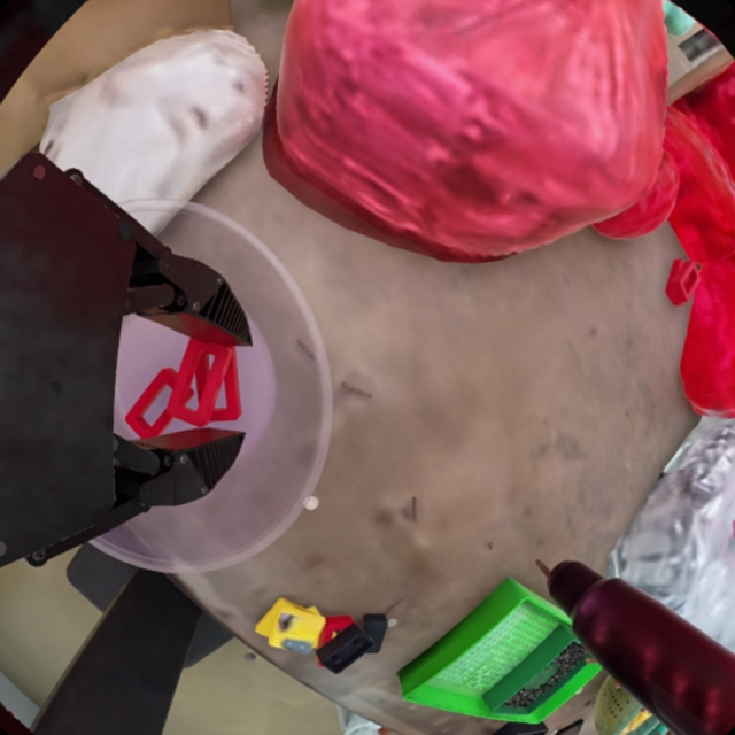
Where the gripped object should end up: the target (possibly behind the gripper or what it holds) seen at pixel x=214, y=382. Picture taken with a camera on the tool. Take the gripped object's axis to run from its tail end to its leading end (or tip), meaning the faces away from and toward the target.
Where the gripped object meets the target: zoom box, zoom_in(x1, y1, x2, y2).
zoom_in(110, 250, 280, 420)
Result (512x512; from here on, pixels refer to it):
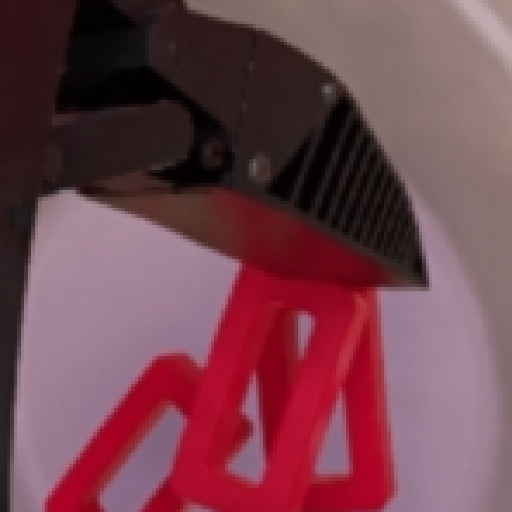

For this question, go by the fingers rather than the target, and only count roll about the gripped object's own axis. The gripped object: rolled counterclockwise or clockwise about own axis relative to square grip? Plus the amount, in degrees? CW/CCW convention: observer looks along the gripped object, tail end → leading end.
clockwise, 15°

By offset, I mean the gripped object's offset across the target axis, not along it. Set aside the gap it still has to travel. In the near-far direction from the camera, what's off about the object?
It's too far from the camera.

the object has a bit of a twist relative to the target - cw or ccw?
cw

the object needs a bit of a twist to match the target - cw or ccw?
ccw

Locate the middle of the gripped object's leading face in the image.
(275,396)

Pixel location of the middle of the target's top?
(314,397)

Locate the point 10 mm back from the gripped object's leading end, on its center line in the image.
(259,394)

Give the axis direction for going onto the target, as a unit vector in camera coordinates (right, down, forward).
[-0.15, -0.06, 0.99]

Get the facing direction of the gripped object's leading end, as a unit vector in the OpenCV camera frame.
[-0.17, 0.08, 0.98]

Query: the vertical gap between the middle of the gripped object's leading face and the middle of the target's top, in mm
4 mm

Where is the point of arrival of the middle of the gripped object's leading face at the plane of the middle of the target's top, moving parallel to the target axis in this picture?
(281,394)

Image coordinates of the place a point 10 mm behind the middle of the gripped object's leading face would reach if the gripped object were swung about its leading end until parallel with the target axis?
(258,402)
